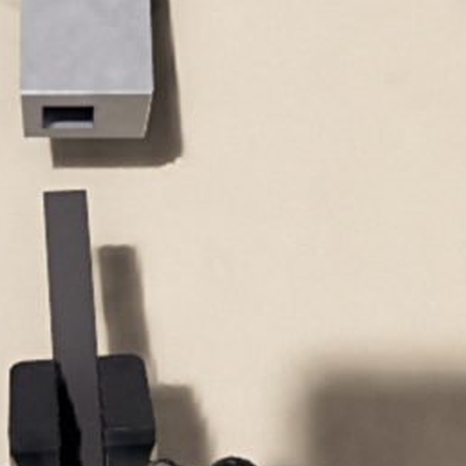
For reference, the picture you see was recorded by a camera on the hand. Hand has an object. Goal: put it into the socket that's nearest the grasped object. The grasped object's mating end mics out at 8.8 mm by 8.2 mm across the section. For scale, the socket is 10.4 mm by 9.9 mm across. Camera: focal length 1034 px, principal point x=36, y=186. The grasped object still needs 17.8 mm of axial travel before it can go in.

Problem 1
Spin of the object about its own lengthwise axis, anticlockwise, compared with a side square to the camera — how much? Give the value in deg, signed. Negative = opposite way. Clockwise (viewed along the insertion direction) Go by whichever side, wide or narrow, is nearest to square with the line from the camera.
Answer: 1
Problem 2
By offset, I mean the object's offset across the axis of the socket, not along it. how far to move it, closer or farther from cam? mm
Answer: farther, 5.7 mm
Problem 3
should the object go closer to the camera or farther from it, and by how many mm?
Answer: farther from the camera, 5.7 mm
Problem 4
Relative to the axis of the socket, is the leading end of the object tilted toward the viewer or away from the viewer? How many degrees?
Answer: 6° toward
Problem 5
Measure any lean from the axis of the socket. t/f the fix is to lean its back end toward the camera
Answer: true
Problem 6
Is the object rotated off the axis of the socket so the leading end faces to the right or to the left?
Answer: left
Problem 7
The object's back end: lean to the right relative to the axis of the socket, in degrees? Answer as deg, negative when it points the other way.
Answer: 2
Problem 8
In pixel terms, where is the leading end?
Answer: x=65, y=195
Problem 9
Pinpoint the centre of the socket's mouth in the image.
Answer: x=67, y=117
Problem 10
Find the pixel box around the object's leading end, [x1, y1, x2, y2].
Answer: [42, 188, 87, 202]
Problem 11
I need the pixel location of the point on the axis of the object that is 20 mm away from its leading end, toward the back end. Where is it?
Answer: x=70, y=307
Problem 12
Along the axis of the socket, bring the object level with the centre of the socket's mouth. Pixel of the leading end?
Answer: x=65, y=104
